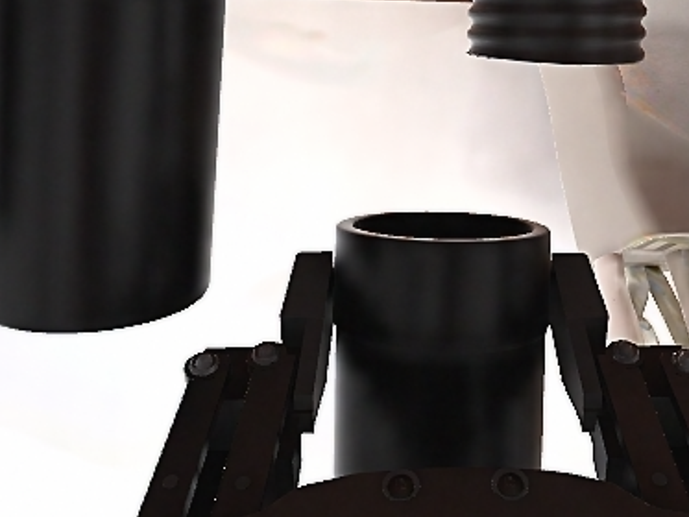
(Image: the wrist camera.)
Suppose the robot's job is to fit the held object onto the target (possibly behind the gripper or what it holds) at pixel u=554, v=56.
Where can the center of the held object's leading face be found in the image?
(443, 224)
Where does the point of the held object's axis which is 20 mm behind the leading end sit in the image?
(440, 326)
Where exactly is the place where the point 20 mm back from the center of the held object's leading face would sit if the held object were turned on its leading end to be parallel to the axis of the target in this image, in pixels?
(439, 322)
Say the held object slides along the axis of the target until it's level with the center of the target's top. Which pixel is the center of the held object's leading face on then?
(450, 51)
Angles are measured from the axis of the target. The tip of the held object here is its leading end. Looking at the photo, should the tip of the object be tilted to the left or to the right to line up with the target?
To the right.
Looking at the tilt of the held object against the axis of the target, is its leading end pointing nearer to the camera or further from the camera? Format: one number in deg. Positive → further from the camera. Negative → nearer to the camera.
8
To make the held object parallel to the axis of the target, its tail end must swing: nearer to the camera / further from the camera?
Further
